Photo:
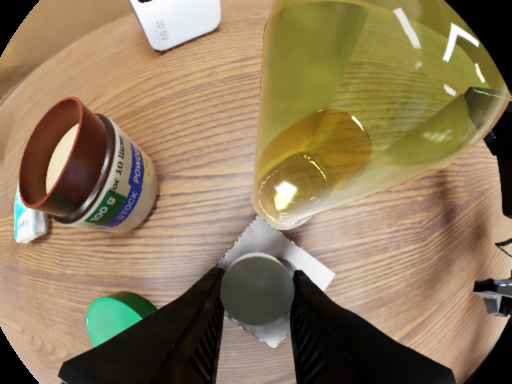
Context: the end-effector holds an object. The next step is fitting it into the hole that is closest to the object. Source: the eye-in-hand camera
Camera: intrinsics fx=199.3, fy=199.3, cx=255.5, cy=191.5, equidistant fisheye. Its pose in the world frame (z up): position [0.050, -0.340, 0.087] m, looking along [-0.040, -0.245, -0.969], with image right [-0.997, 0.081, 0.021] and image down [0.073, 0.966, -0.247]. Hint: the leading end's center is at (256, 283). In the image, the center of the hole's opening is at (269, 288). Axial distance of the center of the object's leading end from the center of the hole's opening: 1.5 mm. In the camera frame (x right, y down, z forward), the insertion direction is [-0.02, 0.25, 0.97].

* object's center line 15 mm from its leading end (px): (257, 290)
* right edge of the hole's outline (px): (302, 286)
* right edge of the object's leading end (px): (288, 282)
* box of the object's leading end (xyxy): [225, 252, 288, 312]
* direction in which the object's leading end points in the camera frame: [0.00, 0.25, 0.97]
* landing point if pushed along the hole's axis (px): (256, 283)
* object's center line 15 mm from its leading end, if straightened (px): (257, 290)
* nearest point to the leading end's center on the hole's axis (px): (269, 288)
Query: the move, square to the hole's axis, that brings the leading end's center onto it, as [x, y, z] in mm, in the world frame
[-6.6, 3.6, 0.0]
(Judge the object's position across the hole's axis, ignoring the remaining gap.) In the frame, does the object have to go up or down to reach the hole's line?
It has to go down in the frame.
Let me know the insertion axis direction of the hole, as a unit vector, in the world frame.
[0.00, 0.00, -1.00]
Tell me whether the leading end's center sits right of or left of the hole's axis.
left
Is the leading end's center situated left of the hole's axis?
yes
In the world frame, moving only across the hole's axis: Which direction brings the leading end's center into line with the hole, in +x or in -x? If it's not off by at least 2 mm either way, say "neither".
-x
